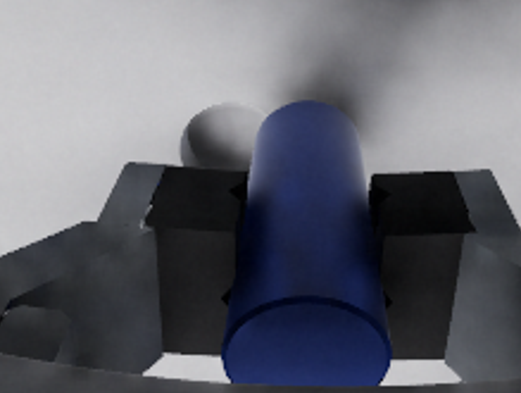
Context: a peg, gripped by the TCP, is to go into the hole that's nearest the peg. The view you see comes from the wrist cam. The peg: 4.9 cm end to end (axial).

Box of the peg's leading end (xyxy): [254, 99, 360, 192]
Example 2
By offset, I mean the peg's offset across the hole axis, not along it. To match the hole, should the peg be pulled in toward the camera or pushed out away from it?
Pushed out
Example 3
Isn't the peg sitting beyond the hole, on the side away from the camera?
No
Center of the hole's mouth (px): (233, 152)
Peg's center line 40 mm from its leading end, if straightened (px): (304, 297)
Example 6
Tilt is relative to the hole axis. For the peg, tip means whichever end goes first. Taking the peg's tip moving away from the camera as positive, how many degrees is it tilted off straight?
-2°
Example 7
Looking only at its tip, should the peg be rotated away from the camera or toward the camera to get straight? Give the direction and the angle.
Away from the camera, 2°
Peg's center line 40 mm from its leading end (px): (307, 307)
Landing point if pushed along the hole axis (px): (307, 135)
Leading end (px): (307, 147)
